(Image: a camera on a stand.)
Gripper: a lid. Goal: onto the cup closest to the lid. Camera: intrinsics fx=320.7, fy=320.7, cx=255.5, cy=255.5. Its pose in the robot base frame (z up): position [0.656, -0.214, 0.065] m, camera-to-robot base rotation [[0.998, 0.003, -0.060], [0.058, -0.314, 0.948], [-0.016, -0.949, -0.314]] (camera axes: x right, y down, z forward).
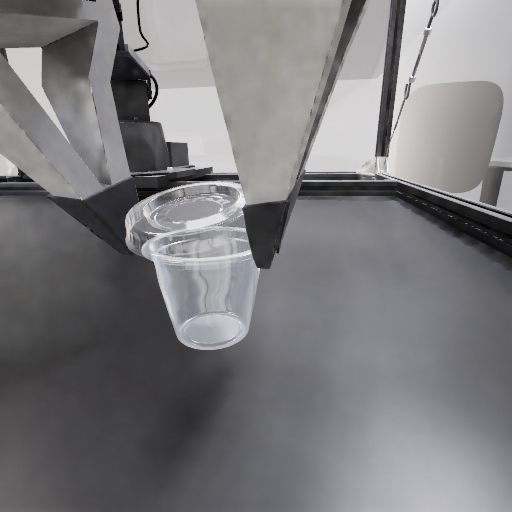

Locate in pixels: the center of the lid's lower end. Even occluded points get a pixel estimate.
(196, 223)
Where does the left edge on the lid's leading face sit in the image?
(126, 235)
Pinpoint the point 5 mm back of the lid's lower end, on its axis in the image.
(193, 209)
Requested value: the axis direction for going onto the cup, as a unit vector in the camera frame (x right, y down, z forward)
[0.02, 0.95, 0.31]
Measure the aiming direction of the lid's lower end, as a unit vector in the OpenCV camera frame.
[0.11, 0.85, 0.52]
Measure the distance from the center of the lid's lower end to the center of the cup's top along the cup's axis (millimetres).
6
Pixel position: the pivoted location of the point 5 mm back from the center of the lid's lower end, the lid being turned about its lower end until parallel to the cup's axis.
(195, 208)
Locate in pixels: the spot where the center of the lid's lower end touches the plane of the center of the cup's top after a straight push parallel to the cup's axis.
(198, 239)
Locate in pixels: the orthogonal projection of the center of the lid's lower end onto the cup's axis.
(206, 223)
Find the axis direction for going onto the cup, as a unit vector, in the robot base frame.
[0.00, 0.00, -1.00]
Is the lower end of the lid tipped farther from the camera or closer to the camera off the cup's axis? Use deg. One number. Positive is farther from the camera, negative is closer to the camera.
12
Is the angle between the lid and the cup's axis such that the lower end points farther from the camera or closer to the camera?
farther
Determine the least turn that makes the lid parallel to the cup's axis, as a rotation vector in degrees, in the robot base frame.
[-13, 4, 0]
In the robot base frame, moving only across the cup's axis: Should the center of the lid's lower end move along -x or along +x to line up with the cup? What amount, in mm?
3 mm +x
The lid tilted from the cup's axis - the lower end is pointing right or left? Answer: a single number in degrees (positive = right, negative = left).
7
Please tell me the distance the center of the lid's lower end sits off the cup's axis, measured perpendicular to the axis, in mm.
3
